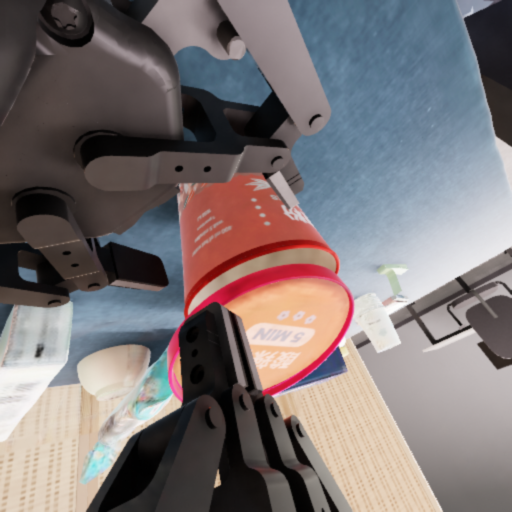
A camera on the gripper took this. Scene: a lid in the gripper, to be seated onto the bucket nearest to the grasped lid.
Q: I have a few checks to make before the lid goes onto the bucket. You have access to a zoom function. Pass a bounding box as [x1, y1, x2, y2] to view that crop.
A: [90, 170, 380, 460]
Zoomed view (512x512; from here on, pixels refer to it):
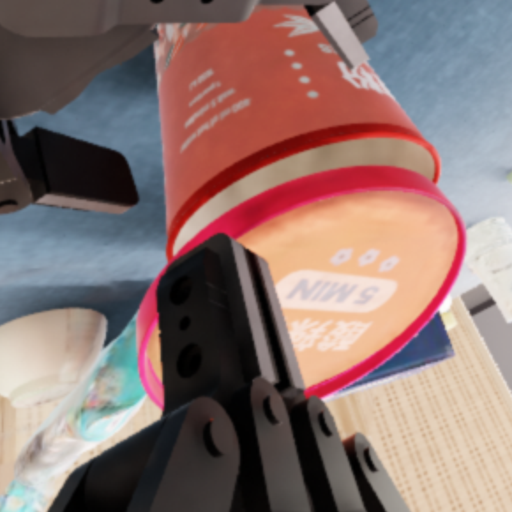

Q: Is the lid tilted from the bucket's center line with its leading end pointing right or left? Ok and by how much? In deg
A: Left, 4.3°

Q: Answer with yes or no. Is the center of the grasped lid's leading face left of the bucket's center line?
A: Yes

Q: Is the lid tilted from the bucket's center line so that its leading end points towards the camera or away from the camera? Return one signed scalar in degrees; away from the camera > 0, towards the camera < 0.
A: 13.8

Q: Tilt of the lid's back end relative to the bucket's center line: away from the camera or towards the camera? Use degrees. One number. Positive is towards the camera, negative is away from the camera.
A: 13.8

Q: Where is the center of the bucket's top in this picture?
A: (311, 225)

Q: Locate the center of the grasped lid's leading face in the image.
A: (306, 291)

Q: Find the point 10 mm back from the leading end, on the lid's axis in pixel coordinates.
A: (316, 314)

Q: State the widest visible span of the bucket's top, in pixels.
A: 291 px

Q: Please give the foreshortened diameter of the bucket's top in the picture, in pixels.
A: 119 px

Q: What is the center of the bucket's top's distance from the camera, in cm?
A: 18.9 cm

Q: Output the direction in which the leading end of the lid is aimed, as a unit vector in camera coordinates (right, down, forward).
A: [-0.34, -0.61, 0.72]

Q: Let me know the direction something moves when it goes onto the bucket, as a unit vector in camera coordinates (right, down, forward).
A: [-0.31, -0.78, 0.54]

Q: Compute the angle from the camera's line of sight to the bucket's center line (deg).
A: 66.4°

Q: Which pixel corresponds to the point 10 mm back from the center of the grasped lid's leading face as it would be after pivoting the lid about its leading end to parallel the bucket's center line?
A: (316, 317)

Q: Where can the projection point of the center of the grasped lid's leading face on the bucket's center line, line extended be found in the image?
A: (332, 280)

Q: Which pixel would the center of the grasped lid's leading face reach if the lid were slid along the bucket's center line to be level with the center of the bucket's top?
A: (287, 235)
